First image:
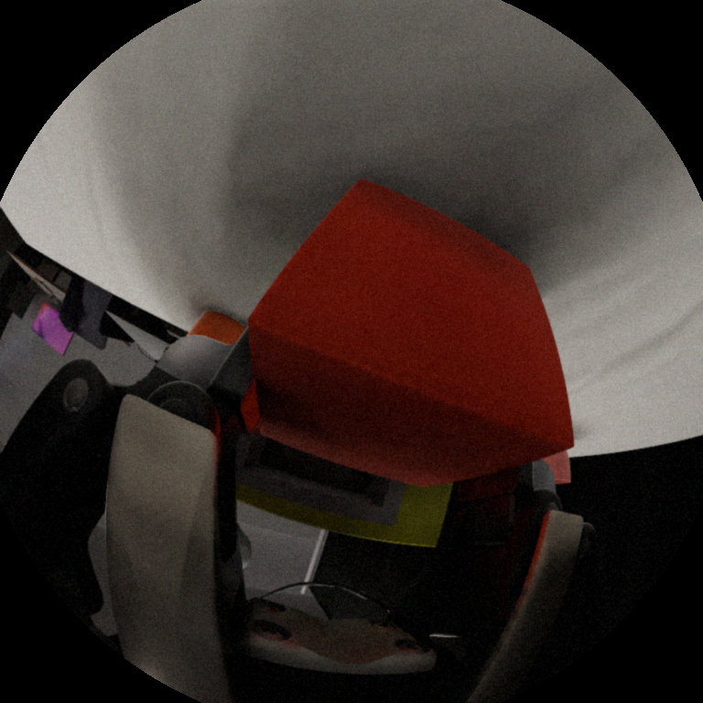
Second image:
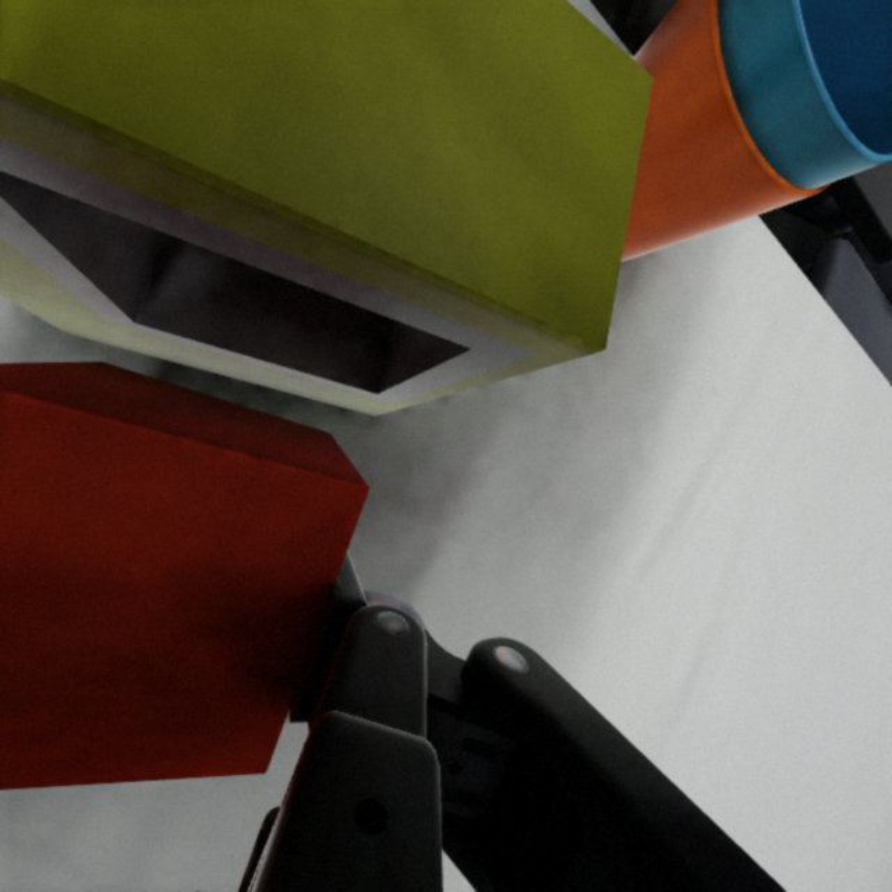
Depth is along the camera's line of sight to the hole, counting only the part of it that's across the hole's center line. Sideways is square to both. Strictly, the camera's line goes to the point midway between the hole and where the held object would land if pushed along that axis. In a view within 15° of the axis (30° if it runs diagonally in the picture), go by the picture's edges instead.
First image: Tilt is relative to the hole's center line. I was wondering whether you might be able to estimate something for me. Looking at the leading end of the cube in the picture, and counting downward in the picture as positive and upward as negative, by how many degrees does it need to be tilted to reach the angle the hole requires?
-10°
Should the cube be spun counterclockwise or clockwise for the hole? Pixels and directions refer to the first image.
Counterclockwise
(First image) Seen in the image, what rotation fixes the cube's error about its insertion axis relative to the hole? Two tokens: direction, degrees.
anticlockwise 2
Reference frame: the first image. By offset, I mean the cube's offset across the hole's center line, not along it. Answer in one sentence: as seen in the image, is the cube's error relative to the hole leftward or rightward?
Its error is rightward.
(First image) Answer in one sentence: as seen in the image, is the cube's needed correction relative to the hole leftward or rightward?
Its needed correction is leftward.
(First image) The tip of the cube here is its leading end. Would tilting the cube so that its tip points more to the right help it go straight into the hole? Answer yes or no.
yes
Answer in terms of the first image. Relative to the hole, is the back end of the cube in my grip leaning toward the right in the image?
Yes
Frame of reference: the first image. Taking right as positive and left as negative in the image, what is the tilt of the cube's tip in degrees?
-7°
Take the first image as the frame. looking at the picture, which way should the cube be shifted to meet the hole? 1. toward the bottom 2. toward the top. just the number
1
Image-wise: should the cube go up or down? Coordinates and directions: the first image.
Down
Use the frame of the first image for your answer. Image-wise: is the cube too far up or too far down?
Too far up
